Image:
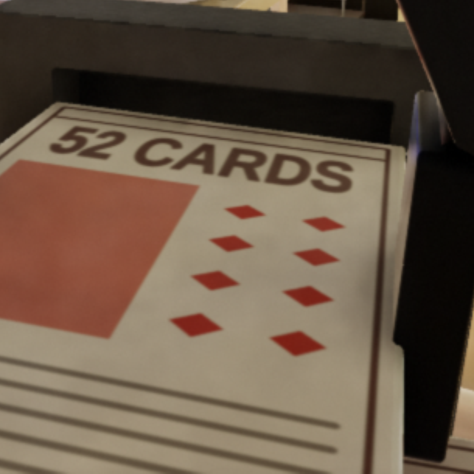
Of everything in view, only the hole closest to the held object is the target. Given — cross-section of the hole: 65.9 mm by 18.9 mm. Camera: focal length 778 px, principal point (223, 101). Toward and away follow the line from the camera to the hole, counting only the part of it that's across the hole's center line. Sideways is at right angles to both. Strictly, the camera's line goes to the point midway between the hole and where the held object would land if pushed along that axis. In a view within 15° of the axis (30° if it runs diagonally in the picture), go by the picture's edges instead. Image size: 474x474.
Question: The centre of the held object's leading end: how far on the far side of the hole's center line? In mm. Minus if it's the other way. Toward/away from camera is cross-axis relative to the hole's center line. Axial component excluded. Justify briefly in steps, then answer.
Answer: Leading end at (220, 167), hole at (215, 130)
Gap along the axis ≈ 6.1 mm
Pushed straight in, it lands at (227, 154)
Its miss has a component of 15.2 px further from the camera
Scale that way ≈ 4.7 px/mm
Offset = 15.2 / 4.7 = 3.2 mm
Answer: 3.2

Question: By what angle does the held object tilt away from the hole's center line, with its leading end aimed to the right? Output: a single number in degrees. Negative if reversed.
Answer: 1

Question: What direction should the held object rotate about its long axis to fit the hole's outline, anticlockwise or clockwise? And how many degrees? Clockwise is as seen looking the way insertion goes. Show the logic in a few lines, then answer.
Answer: Across its leading end, its midline runs from (56, 144) to (399, 192)
Matched to the hole, that would run from (56, 147) to (400, 189)
So it's rolled about 1° clockwise
Answer: 1° anticlockwise

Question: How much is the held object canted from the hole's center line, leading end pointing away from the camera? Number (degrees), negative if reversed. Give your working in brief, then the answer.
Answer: If it were straight, the held object would be seen about 28° from end-on
It's seen about 27° from end-on
Its tail end leans 28 - 27 = 1° nearer to the camera, so its leading end points further from the camera
Answer: 1
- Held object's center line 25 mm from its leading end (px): (184, 231)
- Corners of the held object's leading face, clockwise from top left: (55, 100), (406, 145), (393, 238), (57, 187)
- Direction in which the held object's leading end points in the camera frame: [0.22, -0.32, 0.92]
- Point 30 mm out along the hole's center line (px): (172, 201)
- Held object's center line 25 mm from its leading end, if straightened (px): (185, 234)
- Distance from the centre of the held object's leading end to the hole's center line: 5.4 mm
